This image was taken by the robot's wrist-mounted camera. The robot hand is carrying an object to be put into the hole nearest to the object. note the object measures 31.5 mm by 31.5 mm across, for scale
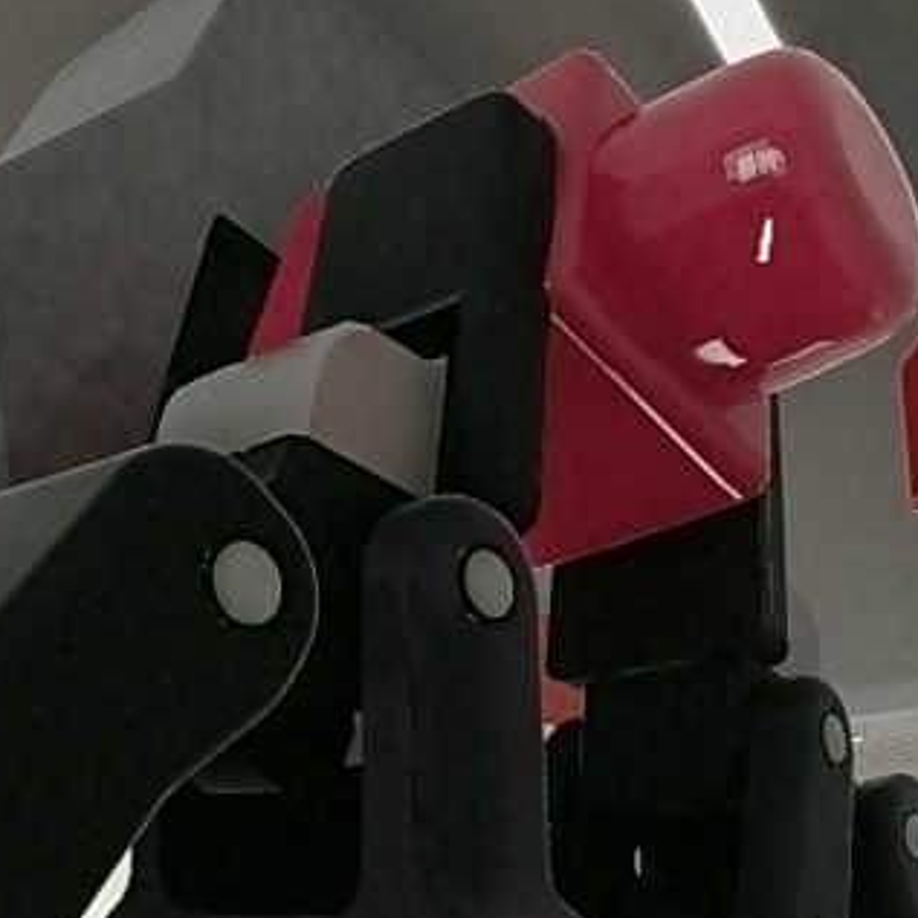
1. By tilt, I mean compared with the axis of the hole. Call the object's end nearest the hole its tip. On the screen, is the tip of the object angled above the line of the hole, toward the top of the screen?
No
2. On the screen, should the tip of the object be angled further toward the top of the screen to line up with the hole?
Yes
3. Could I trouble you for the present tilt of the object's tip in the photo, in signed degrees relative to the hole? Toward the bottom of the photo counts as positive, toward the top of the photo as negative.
+2°
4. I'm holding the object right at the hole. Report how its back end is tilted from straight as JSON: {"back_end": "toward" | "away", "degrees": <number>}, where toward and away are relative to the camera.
{"back_end": "away", "degrees": 2}
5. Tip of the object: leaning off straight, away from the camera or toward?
Toward
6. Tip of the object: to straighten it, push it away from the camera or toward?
Away
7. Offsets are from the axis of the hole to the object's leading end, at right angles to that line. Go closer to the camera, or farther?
Farther.
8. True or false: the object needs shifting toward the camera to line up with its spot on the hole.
False
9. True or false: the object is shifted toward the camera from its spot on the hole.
True
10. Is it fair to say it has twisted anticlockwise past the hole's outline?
No
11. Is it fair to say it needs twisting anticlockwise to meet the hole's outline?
Yes
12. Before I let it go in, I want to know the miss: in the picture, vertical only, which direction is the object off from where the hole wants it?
Down
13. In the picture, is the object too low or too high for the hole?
It's too low in the picture.
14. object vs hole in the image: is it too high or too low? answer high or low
low
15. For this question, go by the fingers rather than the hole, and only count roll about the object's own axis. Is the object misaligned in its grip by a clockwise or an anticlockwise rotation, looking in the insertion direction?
Clockwise
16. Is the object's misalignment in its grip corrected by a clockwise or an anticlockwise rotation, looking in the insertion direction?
Anticlockwise
